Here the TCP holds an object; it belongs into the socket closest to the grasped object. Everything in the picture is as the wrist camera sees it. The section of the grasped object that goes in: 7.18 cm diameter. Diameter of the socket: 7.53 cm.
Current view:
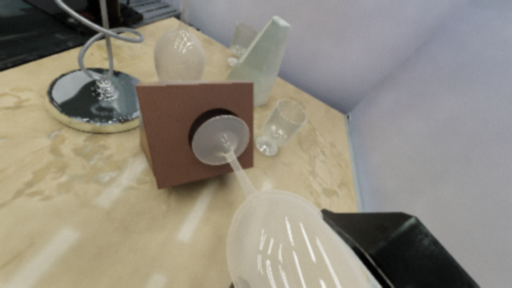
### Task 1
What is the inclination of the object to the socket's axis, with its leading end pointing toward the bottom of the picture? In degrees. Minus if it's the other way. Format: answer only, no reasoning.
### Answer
-15
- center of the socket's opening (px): (218, 137)
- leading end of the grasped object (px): (222, 140)
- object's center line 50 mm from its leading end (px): (236, 166)
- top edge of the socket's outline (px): (216, 108)
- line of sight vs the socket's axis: 24°
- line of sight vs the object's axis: 39°
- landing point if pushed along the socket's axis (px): (218, 137)
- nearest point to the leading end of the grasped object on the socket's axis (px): (222, 140)
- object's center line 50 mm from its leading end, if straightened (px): (237, 156)
